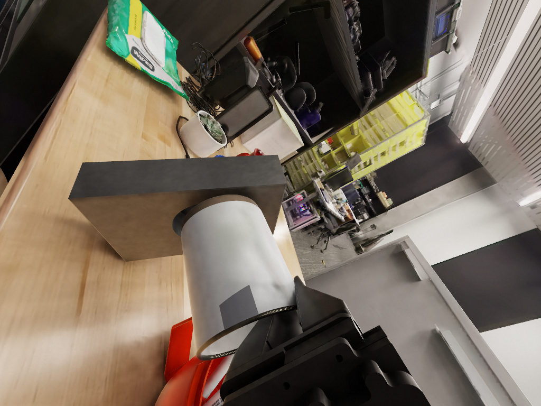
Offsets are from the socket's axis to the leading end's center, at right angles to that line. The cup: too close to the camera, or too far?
Too close
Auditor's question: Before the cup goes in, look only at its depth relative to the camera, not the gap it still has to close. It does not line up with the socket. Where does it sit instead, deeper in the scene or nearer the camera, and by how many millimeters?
Nearer the camera, 20 mm
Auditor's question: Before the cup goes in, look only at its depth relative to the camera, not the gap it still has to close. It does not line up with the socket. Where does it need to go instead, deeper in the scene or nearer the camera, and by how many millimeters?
Deeper in the scene, 20 mm
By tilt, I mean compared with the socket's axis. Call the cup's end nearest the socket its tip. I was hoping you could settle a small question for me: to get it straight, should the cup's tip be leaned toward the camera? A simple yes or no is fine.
Yes
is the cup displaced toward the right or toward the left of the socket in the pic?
toward the right
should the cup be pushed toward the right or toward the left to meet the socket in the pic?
toward the left
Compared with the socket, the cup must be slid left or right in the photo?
Left
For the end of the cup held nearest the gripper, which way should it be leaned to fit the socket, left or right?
left
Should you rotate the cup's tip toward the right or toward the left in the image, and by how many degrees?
Toward the right, 9°
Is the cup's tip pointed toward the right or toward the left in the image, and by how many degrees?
Toward the left, 9°
